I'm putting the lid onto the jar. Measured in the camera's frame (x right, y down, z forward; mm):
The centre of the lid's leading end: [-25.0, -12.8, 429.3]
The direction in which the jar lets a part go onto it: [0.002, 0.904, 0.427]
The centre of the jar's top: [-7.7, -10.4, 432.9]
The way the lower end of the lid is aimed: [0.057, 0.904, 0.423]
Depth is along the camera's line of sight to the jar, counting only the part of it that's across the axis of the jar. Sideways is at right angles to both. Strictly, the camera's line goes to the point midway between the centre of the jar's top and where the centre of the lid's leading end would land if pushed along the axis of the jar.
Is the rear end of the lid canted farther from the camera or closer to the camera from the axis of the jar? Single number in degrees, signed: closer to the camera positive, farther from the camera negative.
0

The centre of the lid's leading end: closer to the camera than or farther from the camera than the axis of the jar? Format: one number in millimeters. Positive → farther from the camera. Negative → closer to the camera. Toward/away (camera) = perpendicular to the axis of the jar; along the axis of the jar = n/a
-1

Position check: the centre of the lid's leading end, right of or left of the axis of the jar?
left

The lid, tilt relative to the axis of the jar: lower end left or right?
right
